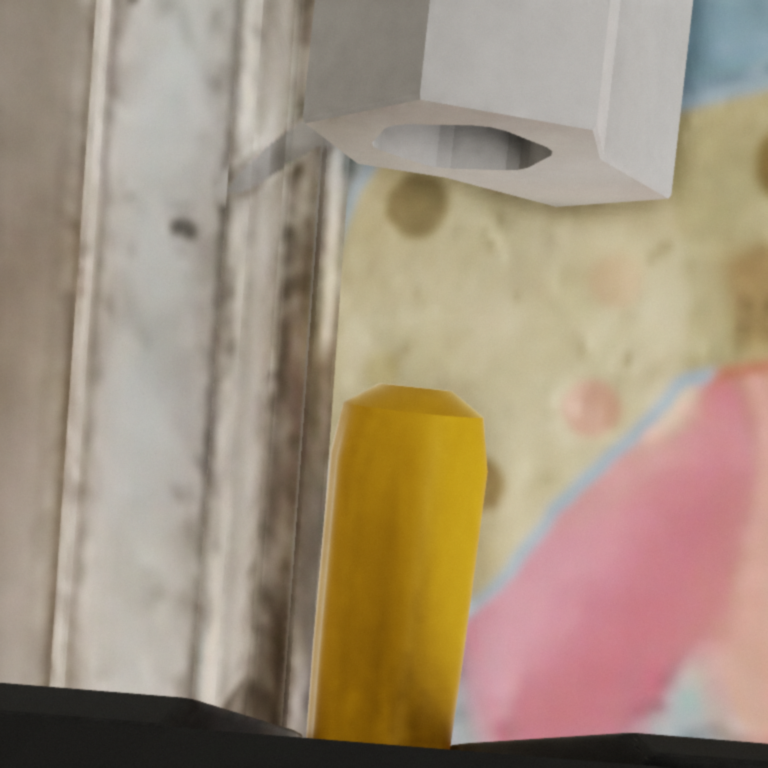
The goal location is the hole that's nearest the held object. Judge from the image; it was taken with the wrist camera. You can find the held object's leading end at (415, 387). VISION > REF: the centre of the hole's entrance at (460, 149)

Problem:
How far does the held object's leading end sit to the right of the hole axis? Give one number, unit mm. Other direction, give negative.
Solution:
-2

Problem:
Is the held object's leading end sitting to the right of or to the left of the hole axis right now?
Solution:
Left

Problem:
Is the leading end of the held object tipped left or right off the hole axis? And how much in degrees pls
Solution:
0°

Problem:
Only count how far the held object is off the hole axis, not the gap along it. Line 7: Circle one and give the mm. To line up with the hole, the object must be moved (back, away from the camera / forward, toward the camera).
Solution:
Forward, toward the camera, 4 mm

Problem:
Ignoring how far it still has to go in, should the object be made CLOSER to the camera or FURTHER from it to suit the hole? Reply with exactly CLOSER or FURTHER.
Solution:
CLOSER

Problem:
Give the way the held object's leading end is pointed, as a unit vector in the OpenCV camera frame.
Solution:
[0.11, -0.99, -0.02]

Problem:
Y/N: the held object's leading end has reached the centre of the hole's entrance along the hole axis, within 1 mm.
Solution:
No
